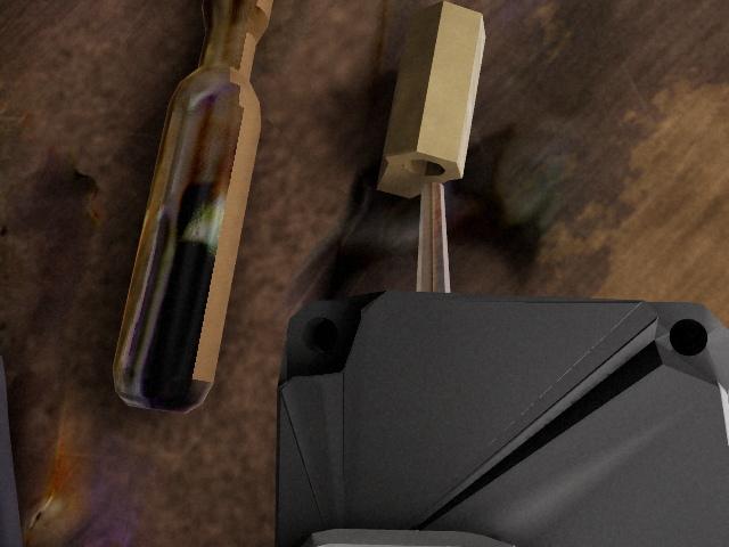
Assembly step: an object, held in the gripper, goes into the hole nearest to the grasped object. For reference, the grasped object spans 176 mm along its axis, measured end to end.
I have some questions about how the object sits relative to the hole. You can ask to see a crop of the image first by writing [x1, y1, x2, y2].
[350, 150, 530, 330]
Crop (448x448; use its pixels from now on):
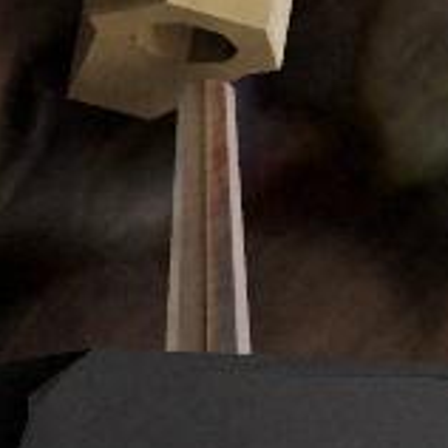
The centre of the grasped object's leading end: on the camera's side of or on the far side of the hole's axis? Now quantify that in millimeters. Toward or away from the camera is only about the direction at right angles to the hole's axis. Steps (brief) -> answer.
Leading end at (206, 88), hole at (184, 43)
Gap along the axis ≈ 3.4 mm
Pushed straight in, it lands at (211, 59)
Its miss has a component of 11.0 px away from the camera
Scale that way ≈ 3.26 px/mm
Offset = 11.0 / 3.26 = 3.4 mm
Final answer: far side, 3.4 mm
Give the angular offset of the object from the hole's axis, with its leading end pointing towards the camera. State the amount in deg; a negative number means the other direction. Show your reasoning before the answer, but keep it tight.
If it were straight, the object would be seen about 70° from end-on
It's seen about 70° from end-on
Its back end leans 70 - 70 = 0°
Final answer: 0
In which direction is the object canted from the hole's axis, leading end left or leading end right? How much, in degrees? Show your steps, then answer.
Leading end at (206, 88)
20 mm back along its center line: (207, 264)
If it were straight, that would be at (176, 262)
The difference has a component of 31.1 px right
At about 9.3 px/mm, that's 31.1 / 9.3 = 3.3 mm
Its back end leans asin(3.3 / 20) = 9° that way, so its leading end points left
Final answer: left, 9°
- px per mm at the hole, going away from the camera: 3.3
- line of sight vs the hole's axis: 69°
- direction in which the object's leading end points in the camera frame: [0.02, -0.98, 0.21]
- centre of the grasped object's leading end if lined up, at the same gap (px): (179, 73)
